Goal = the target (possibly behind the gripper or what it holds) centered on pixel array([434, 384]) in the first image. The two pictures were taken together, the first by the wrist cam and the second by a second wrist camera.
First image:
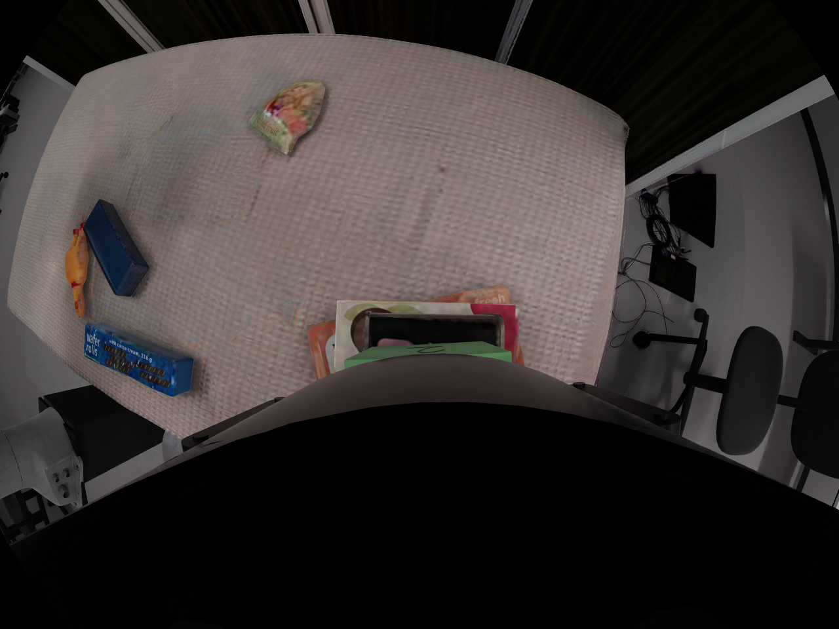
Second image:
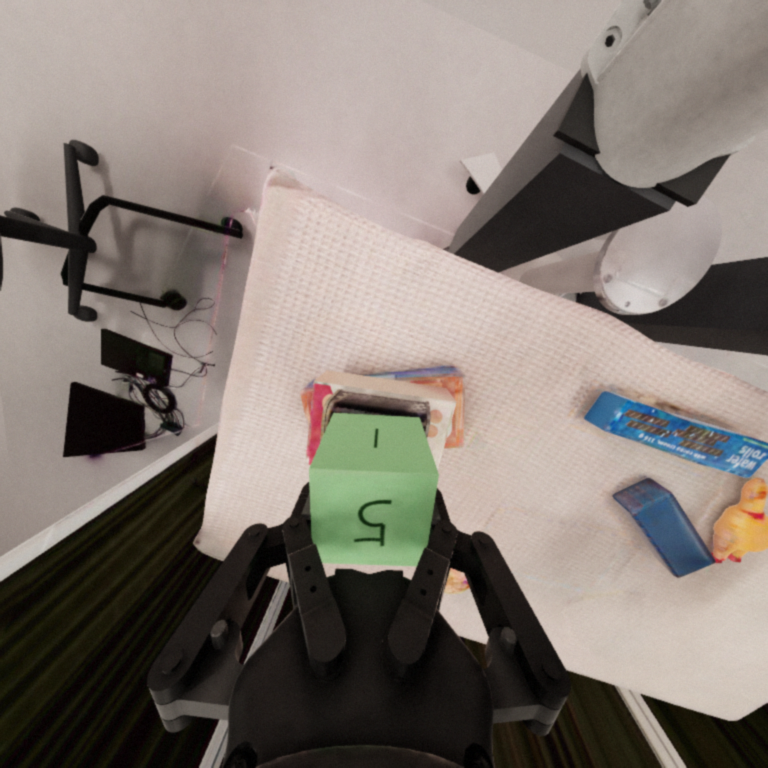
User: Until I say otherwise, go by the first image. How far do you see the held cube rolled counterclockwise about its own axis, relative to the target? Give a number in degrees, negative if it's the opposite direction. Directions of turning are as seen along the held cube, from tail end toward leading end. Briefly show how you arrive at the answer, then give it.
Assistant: Across its leading end, its midline runs from (375, 400) to (484, 395)
Matched to the target, that would run from (375, 397) to (484, 398)
So it's rolled about 4° counterclockwise
Final answer: 4
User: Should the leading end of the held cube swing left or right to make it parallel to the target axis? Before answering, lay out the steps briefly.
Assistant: Leading end at (430, 398)
10 mm back along its center line: (430, 402)
If it were straight, that would be at (431, 403)
The difference has a component of 0.9 px left
At about 1.68 px/mm, that's 0.9 / 1.68 = 0.5 mm
Its tail end leans asin(0.5 / 10) = 3° that way, so its leading end points right
Final answer: left
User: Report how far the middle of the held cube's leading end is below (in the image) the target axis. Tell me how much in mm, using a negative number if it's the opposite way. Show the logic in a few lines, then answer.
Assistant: Leading end at (430, 398), target at (434, 384)
Gap along the axis ≈ 3.0 mm
Pushed straight on, it lands at (429, 397)
Its miss has a component of 13.5 px down in the image
Scale that way ≈ 1.53 px/mm
Offset = 13.5 / 1.53 = 8.8 mm
Final answer: 8.8
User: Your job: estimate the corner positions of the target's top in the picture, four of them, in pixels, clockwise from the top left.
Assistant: (363, 321), (504, 323), (498, 439), (364, 440)
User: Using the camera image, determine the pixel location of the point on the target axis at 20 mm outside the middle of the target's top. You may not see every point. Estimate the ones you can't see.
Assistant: (436, 391)
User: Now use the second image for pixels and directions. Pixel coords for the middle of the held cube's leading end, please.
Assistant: (374, 452)
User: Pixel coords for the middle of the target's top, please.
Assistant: (370, 458)
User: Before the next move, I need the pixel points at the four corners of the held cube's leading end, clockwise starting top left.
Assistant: (333, 412), (420, 417), (411, 487), (333, 484)
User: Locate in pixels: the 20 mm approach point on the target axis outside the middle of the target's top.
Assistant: (368, 473)
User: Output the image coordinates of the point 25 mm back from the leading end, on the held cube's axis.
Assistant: (373, 471)
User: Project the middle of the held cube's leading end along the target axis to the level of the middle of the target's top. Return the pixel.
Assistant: (374, 450)
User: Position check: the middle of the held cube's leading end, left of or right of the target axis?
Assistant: right
